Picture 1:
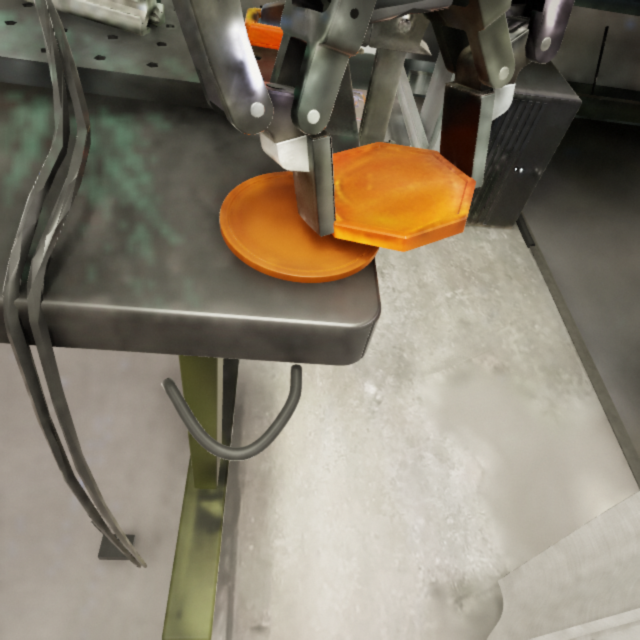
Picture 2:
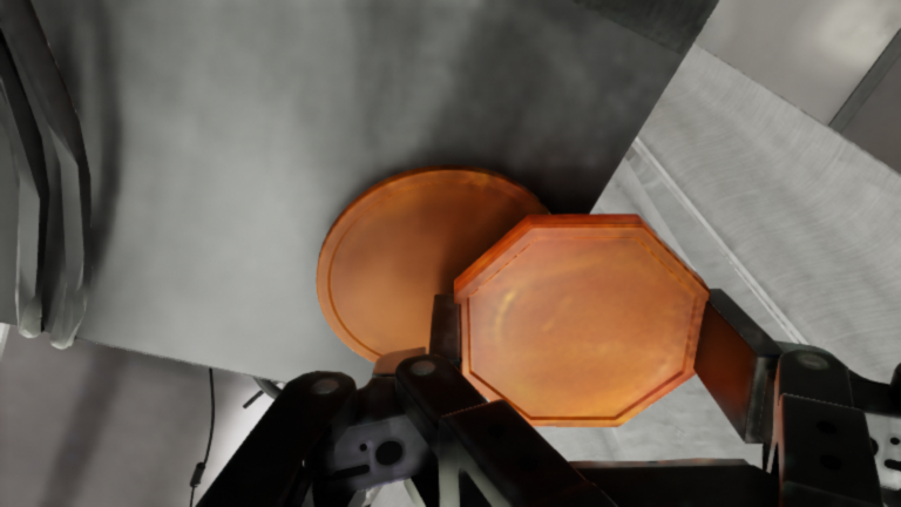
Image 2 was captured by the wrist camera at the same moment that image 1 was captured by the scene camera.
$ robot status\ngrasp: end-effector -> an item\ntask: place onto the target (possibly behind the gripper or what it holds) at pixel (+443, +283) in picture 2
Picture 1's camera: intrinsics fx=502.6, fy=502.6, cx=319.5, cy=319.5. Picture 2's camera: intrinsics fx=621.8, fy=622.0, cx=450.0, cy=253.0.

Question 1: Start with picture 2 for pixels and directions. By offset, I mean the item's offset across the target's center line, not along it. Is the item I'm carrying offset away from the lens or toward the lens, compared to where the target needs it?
It's offset away from the lens.
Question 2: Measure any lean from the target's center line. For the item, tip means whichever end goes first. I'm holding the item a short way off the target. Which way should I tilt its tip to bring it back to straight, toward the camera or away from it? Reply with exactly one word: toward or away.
toward
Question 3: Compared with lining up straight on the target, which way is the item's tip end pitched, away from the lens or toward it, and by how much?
Away from the lens, 7°
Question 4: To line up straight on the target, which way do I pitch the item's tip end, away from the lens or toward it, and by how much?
Toward the lens, 7°
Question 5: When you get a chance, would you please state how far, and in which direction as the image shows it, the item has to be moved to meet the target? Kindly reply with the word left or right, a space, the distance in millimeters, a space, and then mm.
left 30.1 mm
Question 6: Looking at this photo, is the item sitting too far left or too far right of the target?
It's sitting too far right.
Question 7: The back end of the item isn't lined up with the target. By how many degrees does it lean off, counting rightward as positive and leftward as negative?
-6°
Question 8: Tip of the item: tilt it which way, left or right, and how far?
6° to the left
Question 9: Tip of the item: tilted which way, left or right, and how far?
6° to the right
